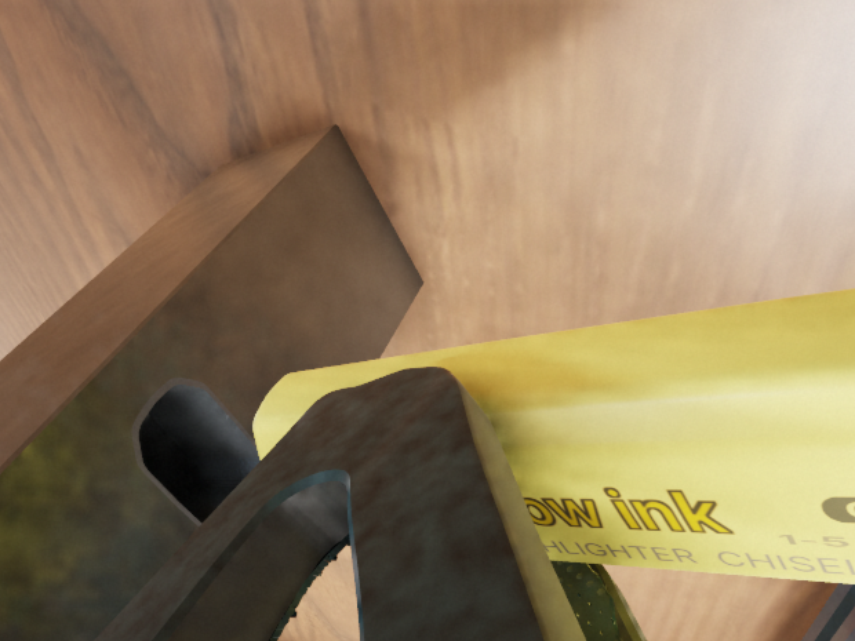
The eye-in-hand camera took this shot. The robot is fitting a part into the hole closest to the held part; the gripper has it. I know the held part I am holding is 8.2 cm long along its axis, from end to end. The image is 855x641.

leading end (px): (327,459)
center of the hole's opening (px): (207,460)
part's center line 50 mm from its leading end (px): (750,447)
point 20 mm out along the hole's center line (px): (298,460)
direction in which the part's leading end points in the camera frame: [-0.74, 0.15, 0.65]
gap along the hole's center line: 32.0 mm
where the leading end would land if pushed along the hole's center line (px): (168,459)
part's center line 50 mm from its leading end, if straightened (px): (772,459)
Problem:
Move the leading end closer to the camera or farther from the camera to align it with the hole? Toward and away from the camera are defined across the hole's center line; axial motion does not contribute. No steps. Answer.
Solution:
farther
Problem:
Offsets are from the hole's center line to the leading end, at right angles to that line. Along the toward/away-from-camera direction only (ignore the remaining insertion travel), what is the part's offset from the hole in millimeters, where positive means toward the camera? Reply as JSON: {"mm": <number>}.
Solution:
{"mm": 7.3}
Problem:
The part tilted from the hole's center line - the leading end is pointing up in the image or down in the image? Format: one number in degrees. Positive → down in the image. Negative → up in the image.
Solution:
1
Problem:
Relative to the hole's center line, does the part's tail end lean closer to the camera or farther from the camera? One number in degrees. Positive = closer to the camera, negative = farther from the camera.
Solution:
8
